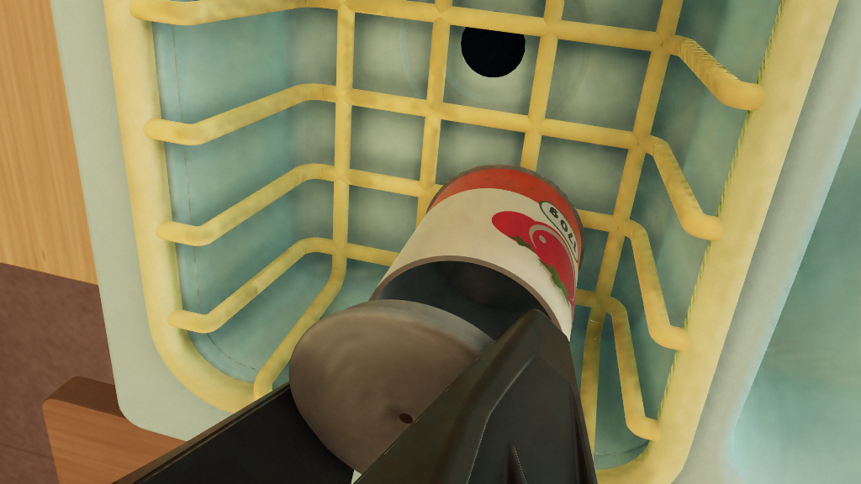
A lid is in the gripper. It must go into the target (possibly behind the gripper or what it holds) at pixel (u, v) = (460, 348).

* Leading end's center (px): (420, 388)
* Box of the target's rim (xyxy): [367, 260, 561, 427]
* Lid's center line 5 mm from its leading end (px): (411, 408)
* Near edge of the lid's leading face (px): (449, 311)
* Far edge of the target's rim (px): (432, 418)
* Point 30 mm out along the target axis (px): (424, 446)
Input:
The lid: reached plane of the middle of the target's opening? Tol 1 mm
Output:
No
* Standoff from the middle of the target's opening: 21.3 mm
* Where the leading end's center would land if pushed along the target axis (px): (447, 325)
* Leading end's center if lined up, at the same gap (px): (436, 413)
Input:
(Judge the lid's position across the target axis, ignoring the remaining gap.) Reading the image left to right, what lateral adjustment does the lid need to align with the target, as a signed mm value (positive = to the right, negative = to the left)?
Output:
+4.5 mm
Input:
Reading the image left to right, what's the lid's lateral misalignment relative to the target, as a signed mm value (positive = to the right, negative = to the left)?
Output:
-4.5 mm
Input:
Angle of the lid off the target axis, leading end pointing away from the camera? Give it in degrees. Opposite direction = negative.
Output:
-9
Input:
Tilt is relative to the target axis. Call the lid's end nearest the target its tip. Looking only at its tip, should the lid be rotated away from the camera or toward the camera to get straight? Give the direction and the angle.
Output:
Away from the camera, 9°
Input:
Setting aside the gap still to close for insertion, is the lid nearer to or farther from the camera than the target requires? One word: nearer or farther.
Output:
nearer
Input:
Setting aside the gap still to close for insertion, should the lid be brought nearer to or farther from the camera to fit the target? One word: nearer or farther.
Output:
farther
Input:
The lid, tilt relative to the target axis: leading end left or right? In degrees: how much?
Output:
1 degree right
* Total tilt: 10 degrees
